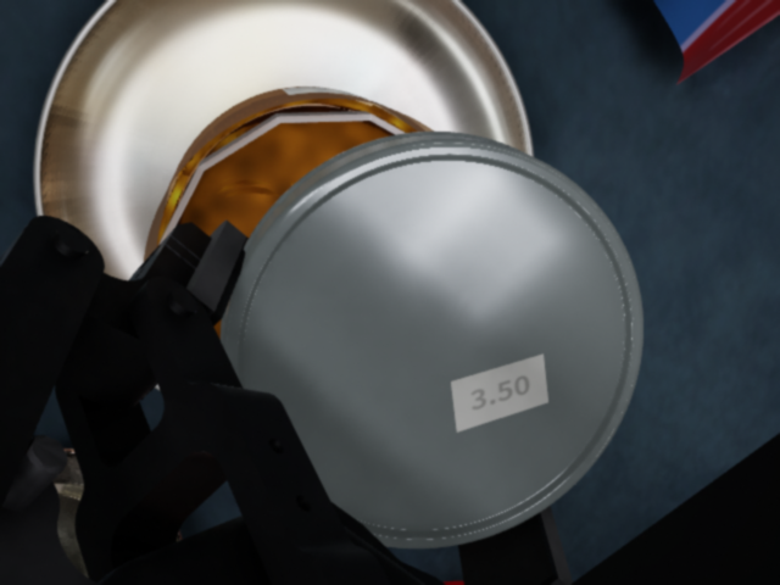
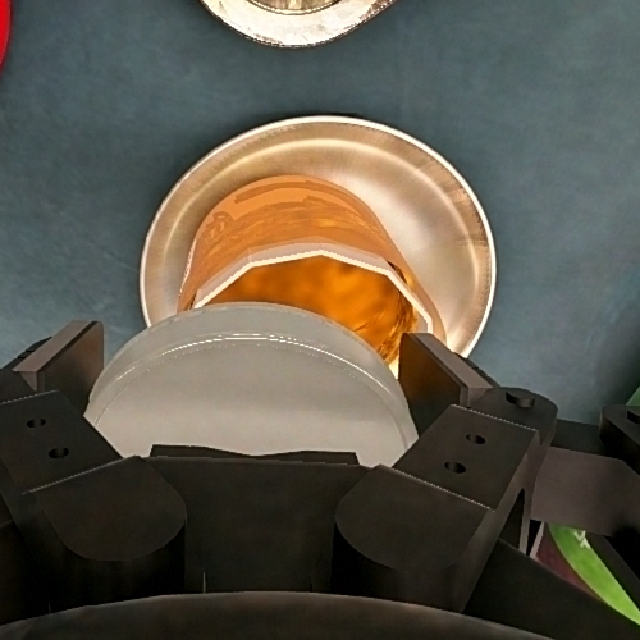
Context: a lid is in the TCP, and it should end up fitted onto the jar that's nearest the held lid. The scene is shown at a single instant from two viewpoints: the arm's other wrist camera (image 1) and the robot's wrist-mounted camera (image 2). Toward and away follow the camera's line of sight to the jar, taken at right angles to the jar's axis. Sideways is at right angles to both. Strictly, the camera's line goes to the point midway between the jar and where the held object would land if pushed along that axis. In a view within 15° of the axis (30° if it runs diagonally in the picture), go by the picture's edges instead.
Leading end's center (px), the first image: (428, 337)
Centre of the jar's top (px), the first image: (330, 284)
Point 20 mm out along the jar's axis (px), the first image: (341, 310)
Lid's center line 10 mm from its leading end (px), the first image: (439, 353)
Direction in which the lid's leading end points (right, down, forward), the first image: [-0.18, -0.26, 0.95]
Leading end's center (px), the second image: (247, 442)
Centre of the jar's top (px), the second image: (306, 369)
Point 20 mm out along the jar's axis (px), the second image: (314, 416)
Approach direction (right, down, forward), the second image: [0.01, -0.37, 0.93]
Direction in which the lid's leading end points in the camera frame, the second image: [0.01, -0.38, 0.93]
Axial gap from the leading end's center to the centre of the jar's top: 22.2 mm
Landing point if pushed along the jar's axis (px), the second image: (247, 388)
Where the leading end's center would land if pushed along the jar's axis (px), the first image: (407, 306)

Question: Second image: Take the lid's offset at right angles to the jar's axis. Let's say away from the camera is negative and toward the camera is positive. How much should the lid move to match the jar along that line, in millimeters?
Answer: +5.4 mm

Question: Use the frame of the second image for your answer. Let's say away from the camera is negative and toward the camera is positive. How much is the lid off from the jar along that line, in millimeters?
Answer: -5.4 mm
